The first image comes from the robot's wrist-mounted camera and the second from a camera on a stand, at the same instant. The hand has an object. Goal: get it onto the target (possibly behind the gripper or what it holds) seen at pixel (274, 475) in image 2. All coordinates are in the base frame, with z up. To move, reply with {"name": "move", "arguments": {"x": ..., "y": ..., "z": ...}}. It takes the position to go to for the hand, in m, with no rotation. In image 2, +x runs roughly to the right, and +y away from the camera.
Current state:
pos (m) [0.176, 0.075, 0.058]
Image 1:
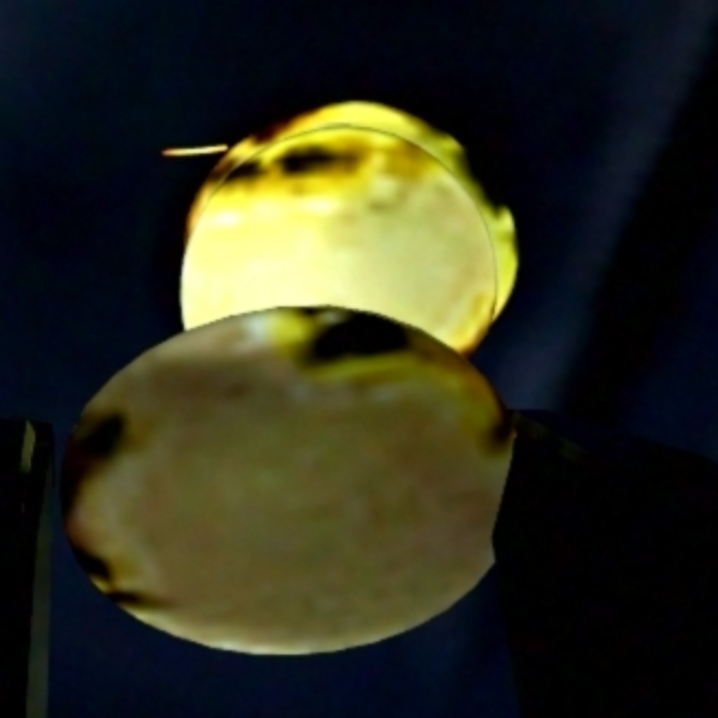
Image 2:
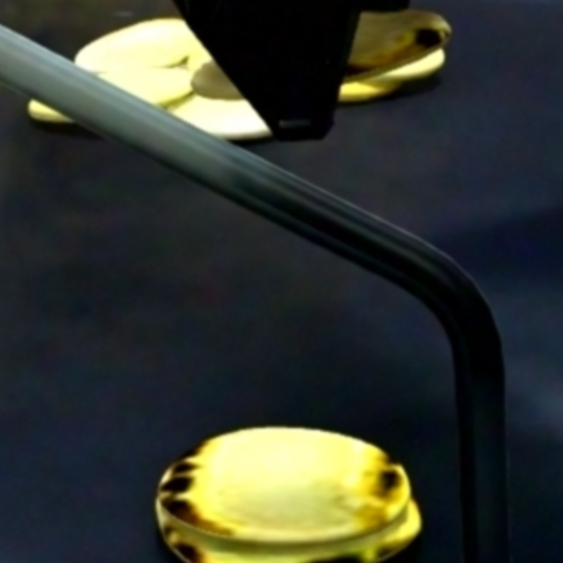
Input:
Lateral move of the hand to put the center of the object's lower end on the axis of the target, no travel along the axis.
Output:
{"name": "move", "arguments": {"x": 0.170, "y": 0.070, "z": 0.058}}
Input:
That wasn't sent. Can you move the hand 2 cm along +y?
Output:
{"name": "move", "arguments": {"x": 0.176, "y": 0.095, "z": 0.058}}
